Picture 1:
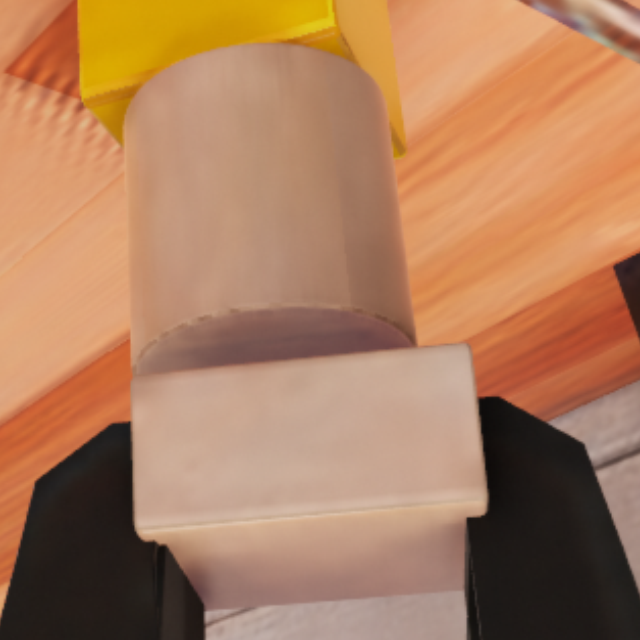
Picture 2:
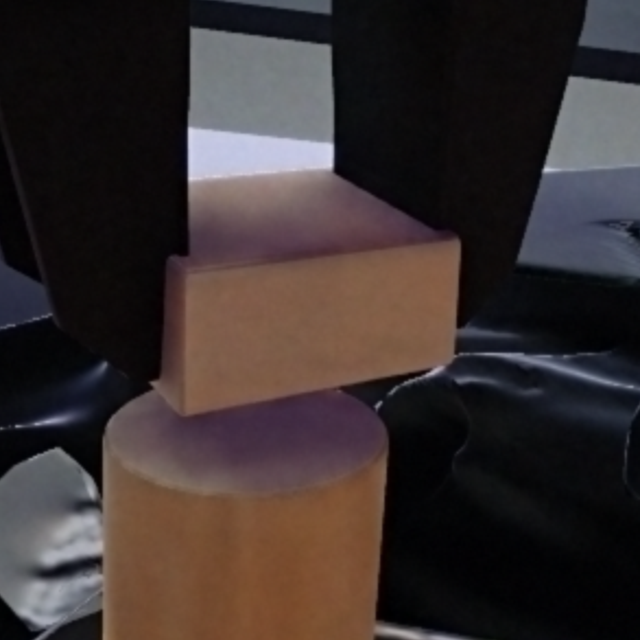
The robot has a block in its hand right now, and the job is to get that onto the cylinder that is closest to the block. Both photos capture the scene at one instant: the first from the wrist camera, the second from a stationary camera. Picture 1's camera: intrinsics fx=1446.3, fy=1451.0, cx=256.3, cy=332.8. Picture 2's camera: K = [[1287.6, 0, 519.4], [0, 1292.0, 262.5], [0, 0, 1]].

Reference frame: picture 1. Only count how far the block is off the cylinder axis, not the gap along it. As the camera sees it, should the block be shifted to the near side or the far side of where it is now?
the far side

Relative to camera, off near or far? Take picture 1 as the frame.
Near

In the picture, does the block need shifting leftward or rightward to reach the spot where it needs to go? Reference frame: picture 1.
It needs shifting leftward.
